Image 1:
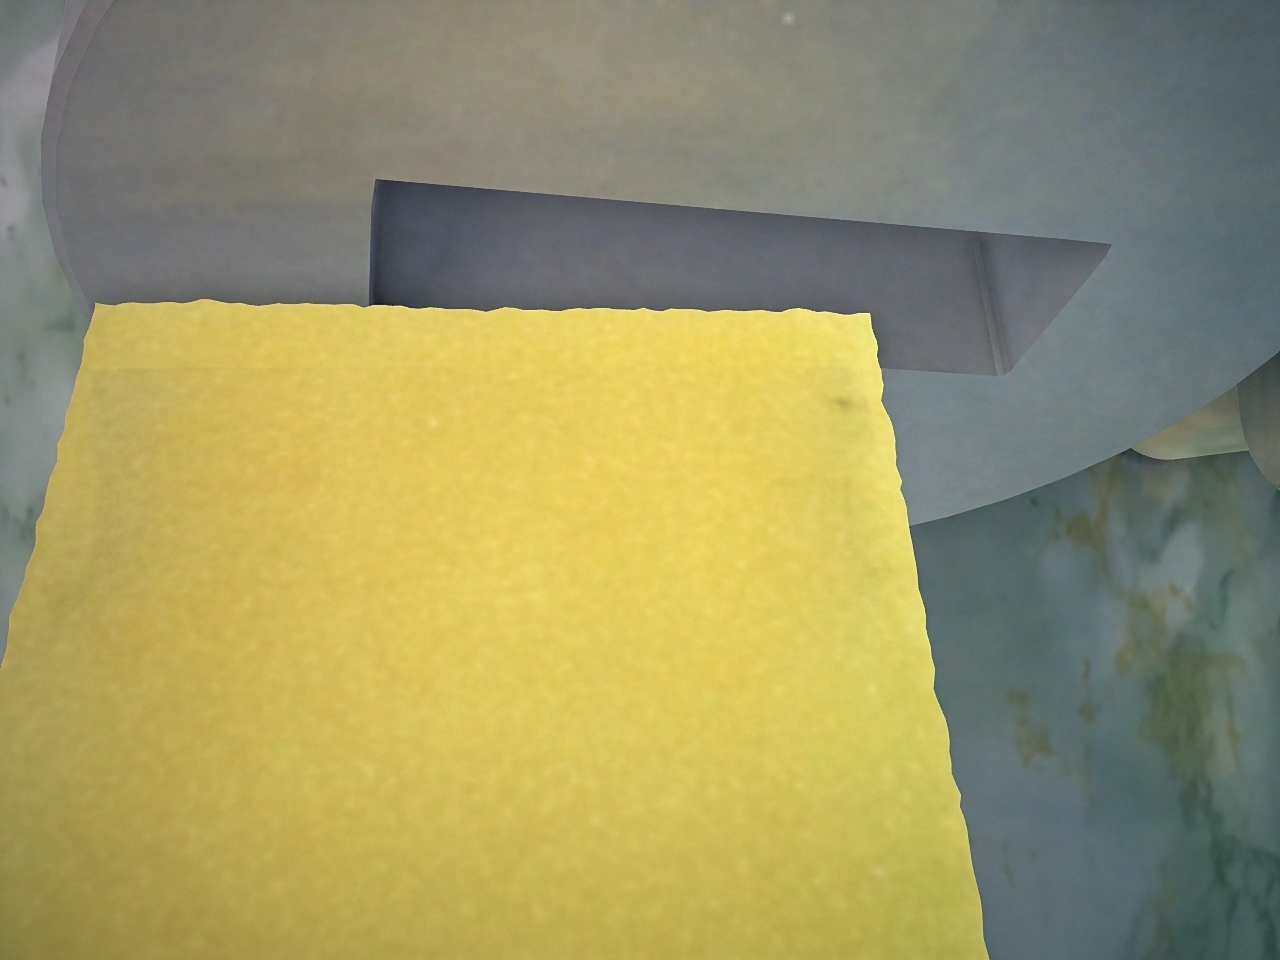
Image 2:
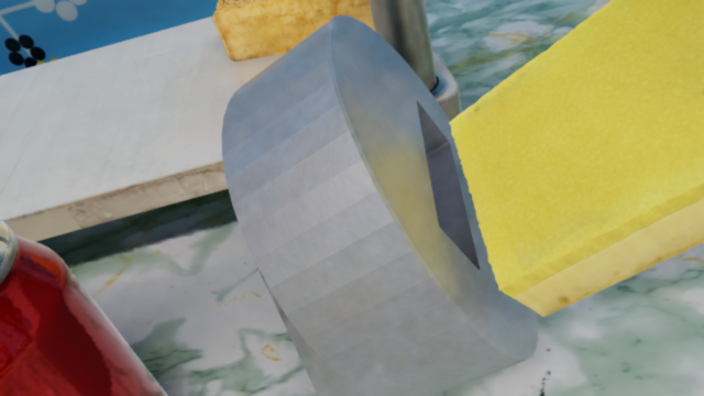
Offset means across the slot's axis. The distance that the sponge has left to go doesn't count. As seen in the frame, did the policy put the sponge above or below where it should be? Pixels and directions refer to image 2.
Below

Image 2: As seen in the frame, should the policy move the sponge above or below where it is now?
Above

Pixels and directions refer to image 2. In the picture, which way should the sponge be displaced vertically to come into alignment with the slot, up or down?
Up

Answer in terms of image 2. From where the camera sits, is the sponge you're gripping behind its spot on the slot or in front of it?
In front

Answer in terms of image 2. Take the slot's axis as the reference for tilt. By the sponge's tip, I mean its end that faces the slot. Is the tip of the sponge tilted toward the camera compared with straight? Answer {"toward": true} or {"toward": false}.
{"toward": false}

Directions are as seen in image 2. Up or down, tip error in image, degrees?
Down 4.1°

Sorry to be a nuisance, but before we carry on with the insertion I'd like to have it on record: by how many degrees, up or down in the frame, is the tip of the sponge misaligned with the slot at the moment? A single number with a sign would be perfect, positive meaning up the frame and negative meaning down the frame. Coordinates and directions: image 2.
-4.1°

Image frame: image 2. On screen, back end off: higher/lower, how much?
Higher, 4.1°
